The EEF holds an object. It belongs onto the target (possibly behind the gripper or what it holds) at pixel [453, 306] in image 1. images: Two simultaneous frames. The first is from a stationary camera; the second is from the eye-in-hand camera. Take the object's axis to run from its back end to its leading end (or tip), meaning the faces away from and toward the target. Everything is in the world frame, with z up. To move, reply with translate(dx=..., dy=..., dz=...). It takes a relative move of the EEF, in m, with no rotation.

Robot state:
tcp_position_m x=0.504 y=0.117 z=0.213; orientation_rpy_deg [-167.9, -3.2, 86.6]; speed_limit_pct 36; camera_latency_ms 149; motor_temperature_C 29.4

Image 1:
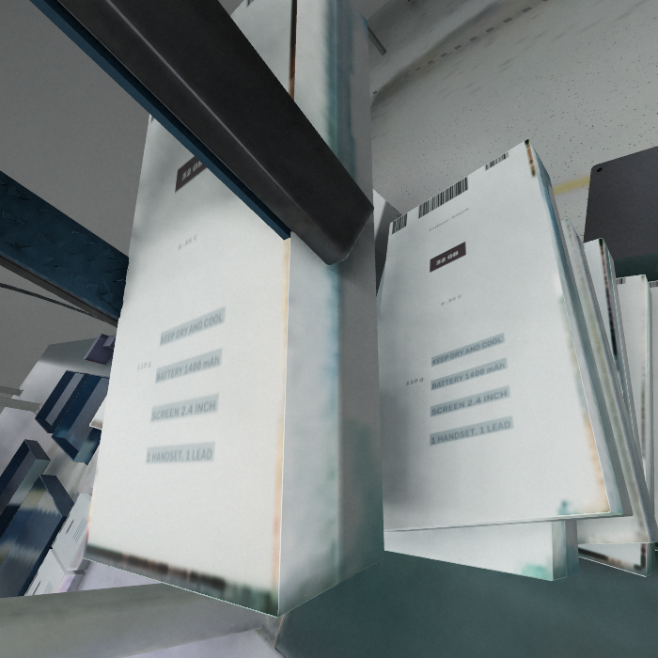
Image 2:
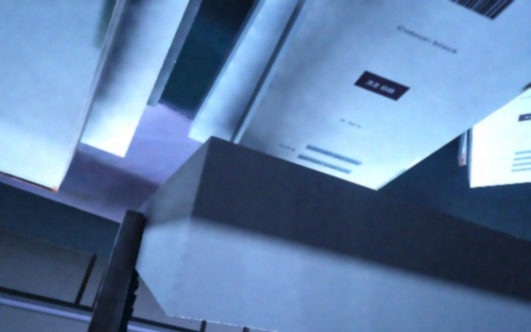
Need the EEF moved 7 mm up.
translate(dx=0.000, dy=0.000, dz=0.007)
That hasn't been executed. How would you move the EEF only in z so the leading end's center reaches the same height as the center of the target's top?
translate(dx=0.000, dy=0.000, dz=-0.054)
